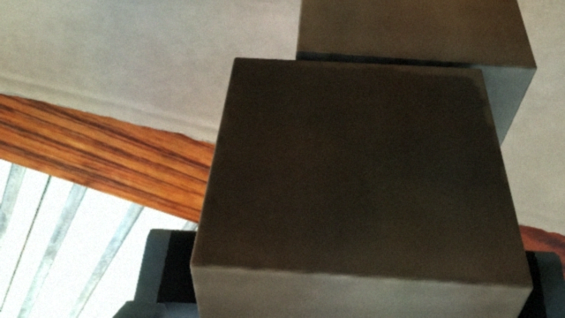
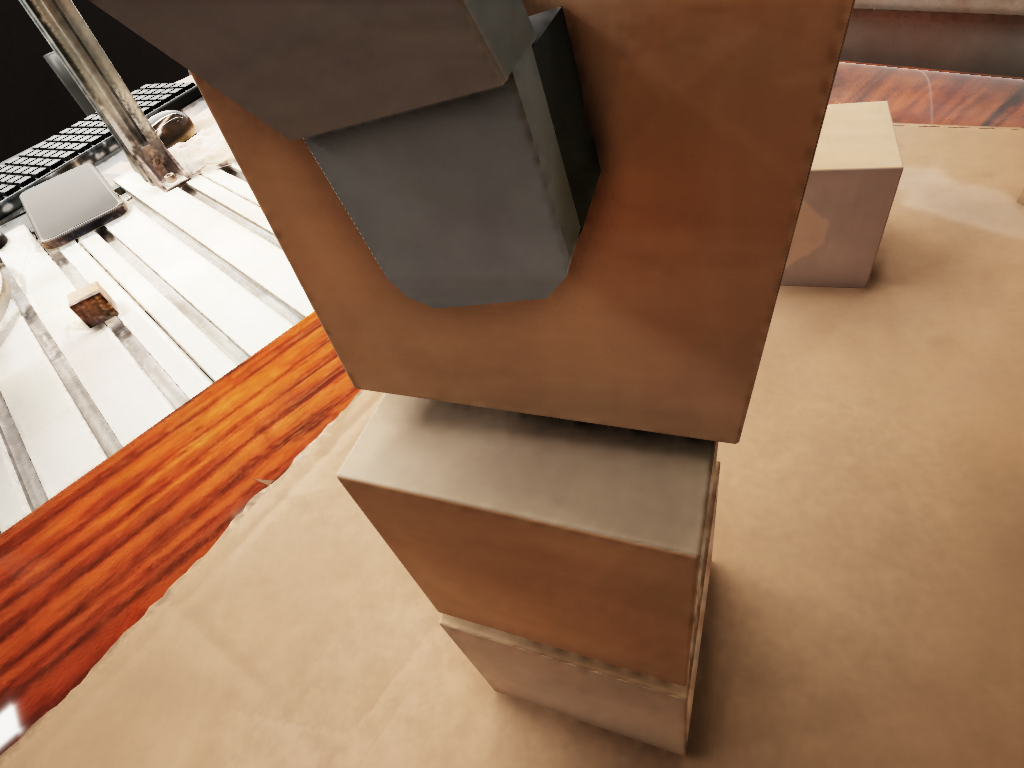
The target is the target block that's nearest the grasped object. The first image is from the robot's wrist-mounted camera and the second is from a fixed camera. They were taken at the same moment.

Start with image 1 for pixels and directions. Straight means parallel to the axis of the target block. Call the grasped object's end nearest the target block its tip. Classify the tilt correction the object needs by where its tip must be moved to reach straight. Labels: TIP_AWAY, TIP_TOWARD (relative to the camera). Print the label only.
TIP_TOWARD
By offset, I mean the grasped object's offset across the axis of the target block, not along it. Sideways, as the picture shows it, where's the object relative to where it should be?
Too far left
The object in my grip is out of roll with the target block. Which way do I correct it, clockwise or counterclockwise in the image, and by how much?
Clockwise, by 2°.
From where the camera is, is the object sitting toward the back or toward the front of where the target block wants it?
front
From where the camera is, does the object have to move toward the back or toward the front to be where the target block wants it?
back
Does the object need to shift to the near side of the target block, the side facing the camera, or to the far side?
far
